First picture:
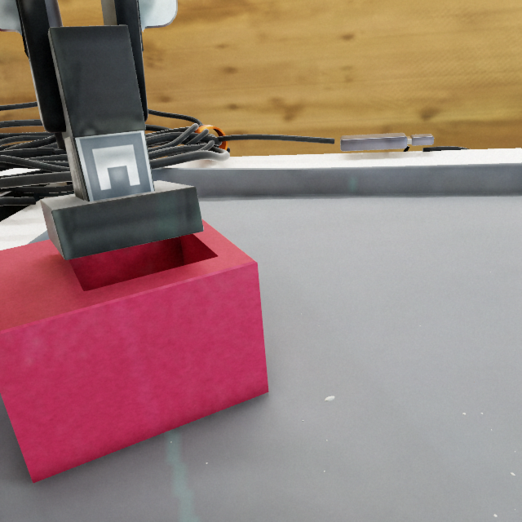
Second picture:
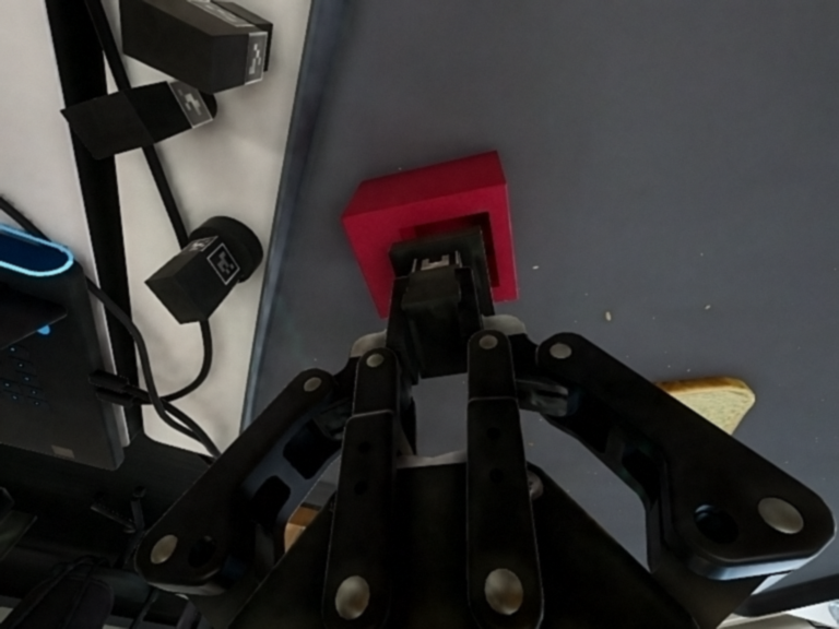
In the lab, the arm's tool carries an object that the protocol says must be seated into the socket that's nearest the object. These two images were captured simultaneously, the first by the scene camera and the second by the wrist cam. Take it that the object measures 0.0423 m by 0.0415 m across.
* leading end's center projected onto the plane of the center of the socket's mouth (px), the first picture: (126, 257)
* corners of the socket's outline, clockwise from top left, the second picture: (398, 228), (489, 210), (499, 286), (420, 298)
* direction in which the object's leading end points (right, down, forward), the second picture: [0.08, -0.49, 0.87]
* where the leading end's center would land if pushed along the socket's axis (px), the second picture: (444, 265)
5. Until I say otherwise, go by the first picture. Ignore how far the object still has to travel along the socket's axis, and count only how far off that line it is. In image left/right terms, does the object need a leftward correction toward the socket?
No
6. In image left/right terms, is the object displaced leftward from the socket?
Yes
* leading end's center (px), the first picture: (122, 236)
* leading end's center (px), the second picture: (444, 273)
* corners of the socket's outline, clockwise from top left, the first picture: (62, 245), (177, 219), (218, 256), (80, 292)
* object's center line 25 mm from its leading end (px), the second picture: (442, 296)
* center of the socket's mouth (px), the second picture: (451, 259)
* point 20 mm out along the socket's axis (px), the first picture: (125, 194)
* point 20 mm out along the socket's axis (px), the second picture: (450, 281)
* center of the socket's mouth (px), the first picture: (136, 250)
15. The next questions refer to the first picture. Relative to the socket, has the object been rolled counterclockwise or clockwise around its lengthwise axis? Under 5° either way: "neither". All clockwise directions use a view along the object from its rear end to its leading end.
neither
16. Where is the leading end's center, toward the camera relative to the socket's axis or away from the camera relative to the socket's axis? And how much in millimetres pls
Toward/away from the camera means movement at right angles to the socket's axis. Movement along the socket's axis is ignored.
3.8 mm toward
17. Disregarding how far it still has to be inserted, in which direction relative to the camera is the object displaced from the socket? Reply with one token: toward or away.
toward
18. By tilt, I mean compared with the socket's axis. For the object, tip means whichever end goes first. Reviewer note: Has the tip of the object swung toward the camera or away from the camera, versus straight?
The tip has swung 10° toward the camera.
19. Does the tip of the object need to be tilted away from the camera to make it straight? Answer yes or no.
yes
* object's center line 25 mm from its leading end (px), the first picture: (107, 158)
